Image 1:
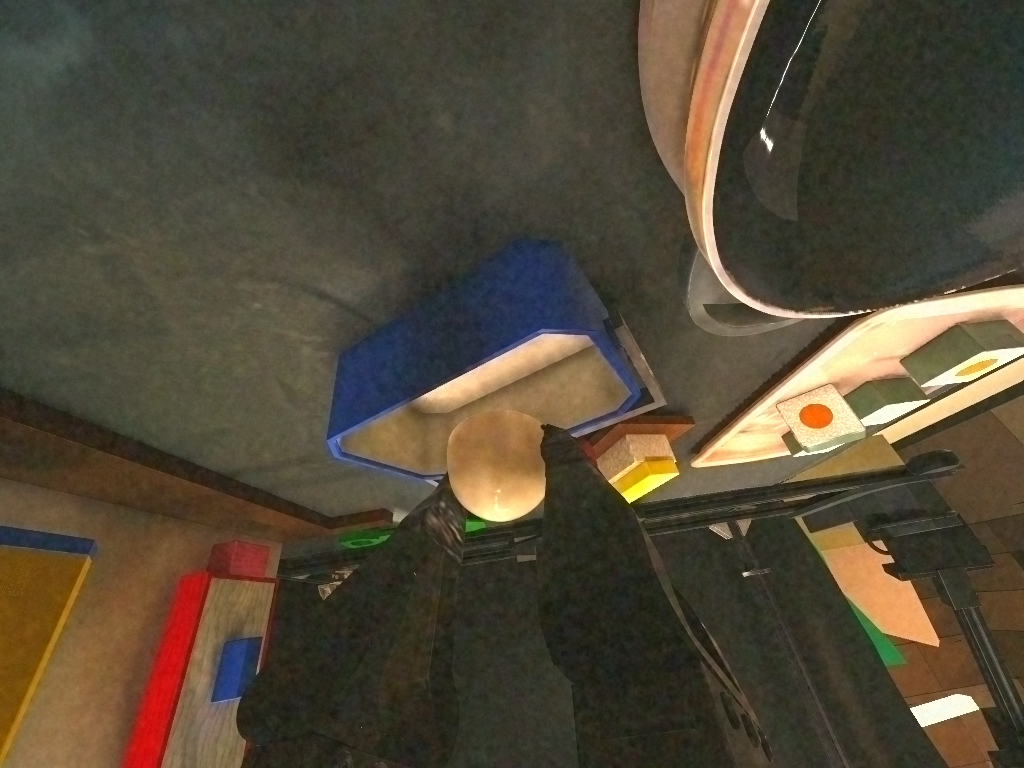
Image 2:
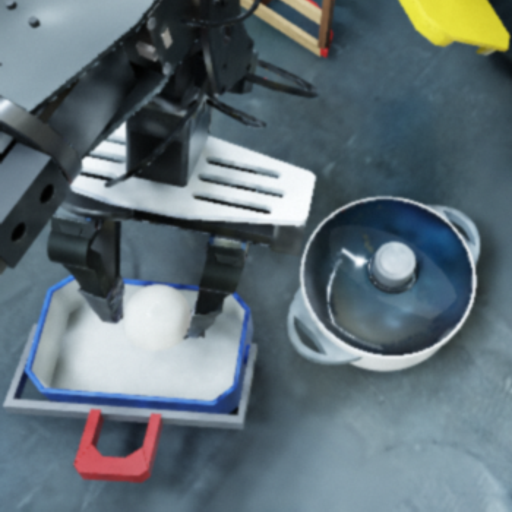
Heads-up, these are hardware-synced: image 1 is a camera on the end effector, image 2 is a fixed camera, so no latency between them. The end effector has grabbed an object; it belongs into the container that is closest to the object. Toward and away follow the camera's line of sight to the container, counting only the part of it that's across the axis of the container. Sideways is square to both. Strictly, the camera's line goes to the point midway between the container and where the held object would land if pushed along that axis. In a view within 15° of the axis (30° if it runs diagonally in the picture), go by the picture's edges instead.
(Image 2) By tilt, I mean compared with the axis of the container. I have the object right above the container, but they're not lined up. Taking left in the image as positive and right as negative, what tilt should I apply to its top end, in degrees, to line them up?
14°
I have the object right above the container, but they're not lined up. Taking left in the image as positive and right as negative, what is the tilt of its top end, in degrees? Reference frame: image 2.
-14°
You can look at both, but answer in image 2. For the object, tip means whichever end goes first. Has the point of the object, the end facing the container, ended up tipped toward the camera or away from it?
Toward the camera
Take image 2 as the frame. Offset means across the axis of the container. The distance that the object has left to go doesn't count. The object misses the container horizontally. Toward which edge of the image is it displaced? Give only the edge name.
right
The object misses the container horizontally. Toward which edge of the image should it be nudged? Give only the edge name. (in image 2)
left
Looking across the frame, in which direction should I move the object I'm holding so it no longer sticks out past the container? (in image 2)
To the left.
